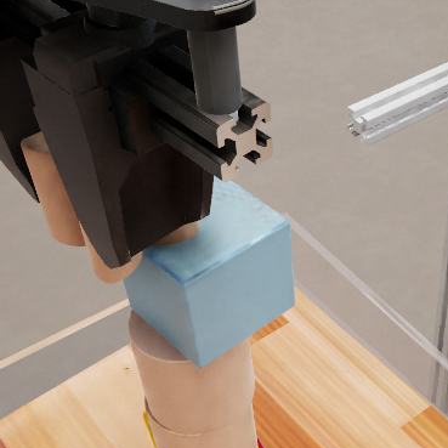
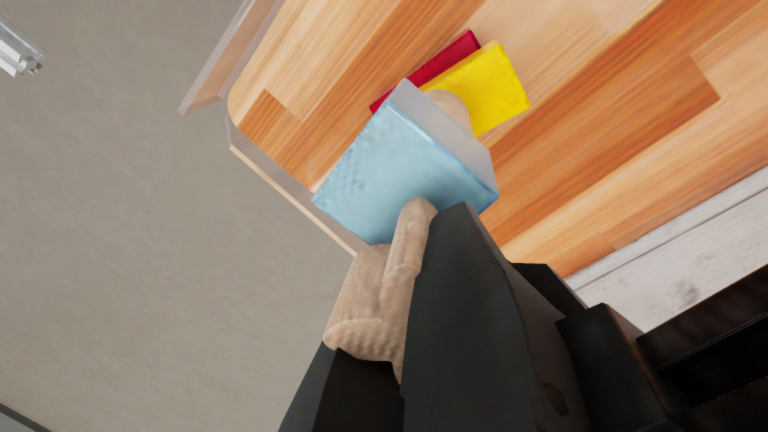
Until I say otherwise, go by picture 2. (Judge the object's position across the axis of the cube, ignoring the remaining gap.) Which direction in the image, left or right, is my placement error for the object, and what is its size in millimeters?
Right, 8 mm
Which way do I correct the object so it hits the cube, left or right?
left
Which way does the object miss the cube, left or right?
right
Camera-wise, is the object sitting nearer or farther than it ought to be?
farther
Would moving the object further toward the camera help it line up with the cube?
Yes
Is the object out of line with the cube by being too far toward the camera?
No
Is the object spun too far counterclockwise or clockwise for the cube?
Counterclockwise
